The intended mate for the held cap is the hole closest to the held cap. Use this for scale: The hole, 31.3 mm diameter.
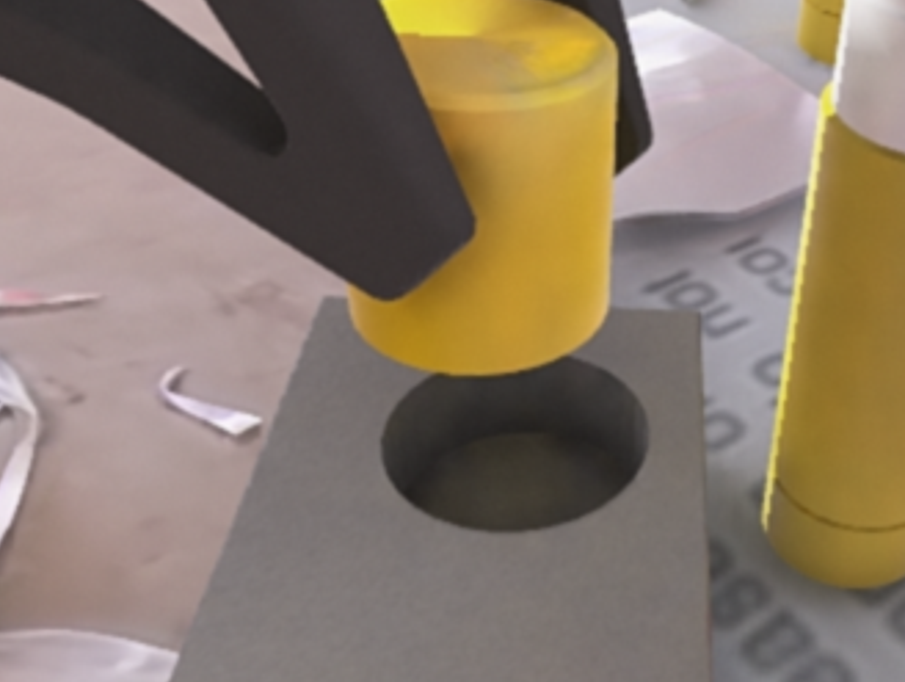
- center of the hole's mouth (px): x=519, y=433
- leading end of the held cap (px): x=483, y=296
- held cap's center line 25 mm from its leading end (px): x=475, y=77
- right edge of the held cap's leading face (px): x=608, y=293
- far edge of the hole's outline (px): x=515, y=350
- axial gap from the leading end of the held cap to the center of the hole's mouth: 25 mm
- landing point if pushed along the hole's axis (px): x=491, y=467
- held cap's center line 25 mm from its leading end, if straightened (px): x=473, y=80
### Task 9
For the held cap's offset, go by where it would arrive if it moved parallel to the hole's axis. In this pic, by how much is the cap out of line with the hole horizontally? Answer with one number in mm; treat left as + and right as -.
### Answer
+3 mm
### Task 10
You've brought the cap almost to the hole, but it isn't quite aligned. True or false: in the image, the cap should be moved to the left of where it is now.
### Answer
False
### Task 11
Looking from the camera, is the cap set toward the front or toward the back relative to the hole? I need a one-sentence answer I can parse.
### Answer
It is set toward the front.
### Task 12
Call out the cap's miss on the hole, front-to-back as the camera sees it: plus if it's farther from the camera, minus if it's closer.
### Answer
-5 mm
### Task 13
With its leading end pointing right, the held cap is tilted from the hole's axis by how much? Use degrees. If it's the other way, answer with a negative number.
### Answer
0
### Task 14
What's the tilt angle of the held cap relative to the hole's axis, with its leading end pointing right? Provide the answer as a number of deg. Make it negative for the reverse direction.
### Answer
0
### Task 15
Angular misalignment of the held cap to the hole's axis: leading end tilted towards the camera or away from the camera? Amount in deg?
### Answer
towards, 2°
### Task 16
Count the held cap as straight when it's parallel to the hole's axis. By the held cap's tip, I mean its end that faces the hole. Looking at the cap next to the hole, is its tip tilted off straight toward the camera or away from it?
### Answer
Its tip is tilted off toward the camera.
